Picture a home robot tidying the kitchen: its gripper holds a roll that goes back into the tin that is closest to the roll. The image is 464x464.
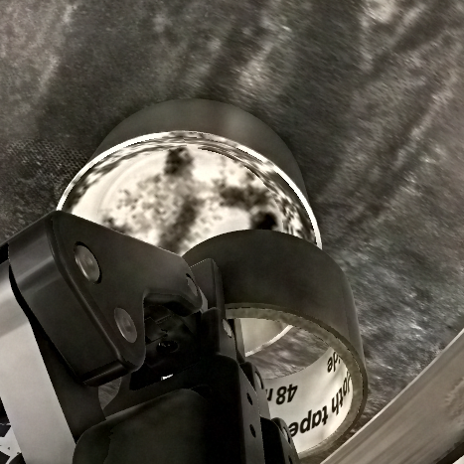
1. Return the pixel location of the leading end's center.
(256,317)

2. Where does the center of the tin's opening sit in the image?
(183,266)

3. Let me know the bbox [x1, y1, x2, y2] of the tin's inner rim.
[55, 137, 316, 362]

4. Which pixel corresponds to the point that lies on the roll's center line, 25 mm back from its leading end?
(253,355)

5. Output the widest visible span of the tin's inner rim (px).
263 px

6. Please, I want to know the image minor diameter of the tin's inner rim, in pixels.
223 px

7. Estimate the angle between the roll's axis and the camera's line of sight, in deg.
38°

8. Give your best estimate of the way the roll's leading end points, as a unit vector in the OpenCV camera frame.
[0.19, -0.57, 0.80]

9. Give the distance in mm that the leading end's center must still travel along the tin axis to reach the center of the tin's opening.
4.7 mm

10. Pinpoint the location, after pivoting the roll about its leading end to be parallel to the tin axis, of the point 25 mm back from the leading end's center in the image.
(257,356)

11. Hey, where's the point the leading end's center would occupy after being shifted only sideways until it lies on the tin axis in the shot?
(182,272)

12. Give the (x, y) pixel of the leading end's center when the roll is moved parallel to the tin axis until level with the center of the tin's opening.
(256,310)

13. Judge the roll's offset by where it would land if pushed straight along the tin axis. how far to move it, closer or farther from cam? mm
closer, 21.3 mm

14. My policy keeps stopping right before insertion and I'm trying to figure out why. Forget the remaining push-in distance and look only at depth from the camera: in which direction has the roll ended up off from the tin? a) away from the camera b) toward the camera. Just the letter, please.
a

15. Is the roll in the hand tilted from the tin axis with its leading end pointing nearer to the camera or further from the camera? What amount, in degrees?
0°

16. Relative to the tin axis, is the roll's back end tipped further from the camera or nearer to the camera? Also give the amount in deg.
0°

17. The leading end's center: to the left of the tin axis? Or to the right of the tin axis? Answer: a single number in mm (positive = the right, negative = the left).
33.1

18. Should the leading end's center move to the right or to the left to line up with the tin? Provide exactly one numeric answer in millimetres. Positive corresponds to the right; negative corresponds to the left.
-33.1
